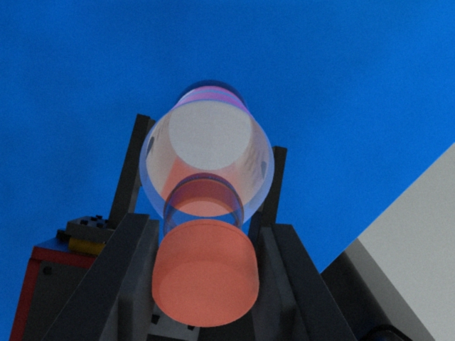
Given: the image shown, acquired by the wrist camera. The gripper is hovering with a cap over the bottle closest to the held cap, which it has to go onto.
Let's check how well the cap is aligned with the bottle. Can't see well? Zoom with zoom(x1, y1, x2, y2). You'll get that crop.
zoom(130, 150, 290, 310)
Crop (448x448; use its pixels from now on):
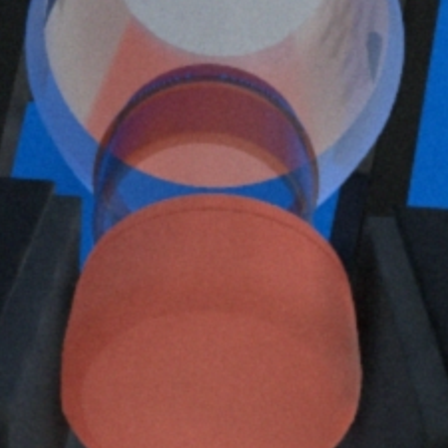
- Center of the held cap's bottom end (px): (214, 298)
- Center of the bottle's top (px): (202, 234)
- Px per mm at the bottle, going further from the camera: 7.9
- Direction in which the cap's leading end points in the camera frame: [-0.01, -0.49, 0.87]
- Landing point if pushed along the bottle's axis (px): (215, 270)
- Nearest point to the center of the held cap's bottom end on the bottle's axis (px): (201, 261)

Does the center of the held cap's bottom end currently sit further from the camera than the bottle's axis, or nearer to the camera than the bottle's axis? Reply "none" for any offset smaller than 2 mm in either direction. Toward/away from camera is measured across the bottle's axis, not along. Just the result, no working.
Further

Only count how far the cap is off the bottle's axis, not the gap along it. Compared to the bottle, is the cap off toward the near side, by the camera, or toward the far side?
Toward the far side, 4 mm.

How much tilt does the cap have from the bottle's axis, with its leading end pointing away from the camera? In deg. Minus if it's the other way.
-11
